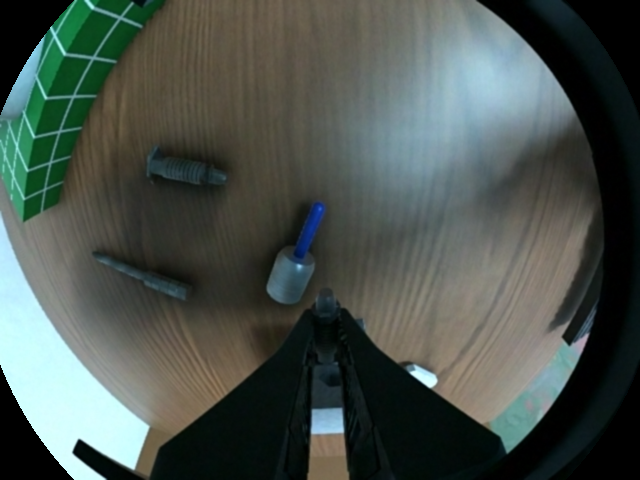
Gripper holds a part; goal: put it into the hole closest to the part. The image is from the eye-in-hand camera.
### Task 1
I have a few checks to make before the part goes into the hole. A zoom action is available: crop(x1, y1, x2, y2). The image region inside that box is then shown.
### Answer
crop(260, 240, 420, 400)
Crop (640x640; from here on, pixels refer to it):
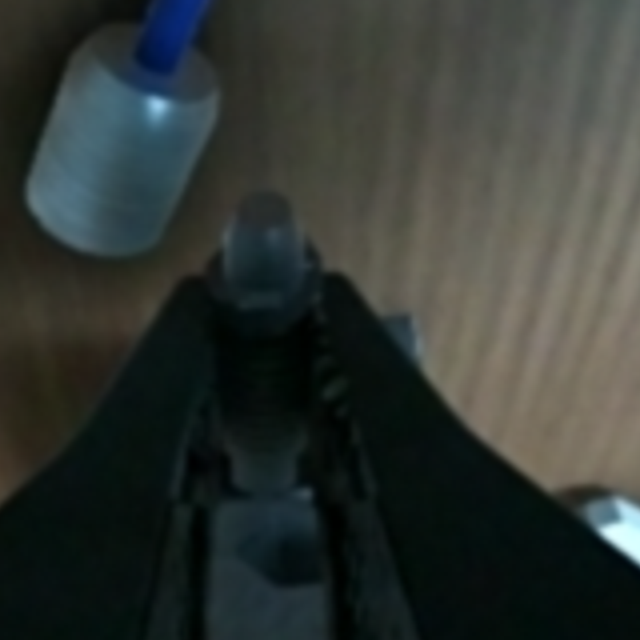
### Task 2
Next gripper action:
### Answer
Swing the part's tail end 4 degrees left and 9 degrees away from the camera, pivoting on its leading end. Shift the part 0.0058 m right. Then slide it straight in.
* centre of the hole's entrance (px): (319, 546)
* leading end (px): (263, 465)
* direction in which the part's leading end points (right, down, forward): [0.02, 0.82, 0.56]
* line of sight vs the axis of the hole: 31 degrees
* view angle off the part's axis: 27 degrees
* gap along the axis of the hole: 0.0209 m
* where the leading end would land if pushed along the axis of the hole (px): (276, 550)
